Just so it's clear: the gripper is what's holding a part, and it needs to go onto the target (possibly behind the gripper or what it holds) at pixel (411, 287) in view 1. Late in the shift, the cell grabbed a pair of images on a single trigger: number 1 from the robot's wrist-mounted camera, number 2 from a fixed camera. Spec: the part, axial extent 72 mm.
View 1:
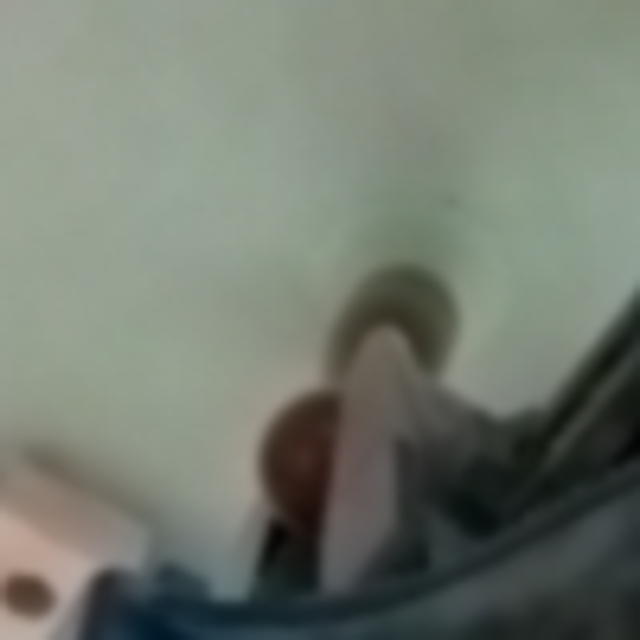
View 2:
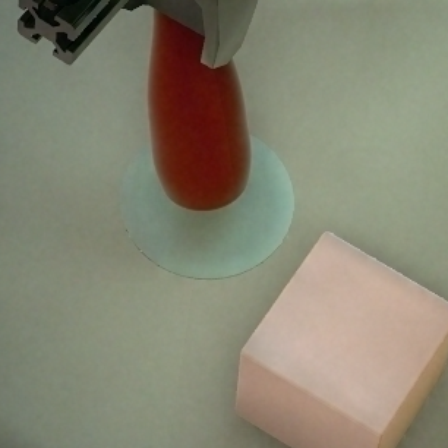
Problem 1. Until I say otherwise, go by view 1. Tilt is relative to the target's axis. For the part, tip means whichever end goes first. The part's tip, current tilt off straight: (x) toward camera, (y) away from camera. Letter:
y
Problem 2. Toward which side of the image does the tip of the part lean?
Right
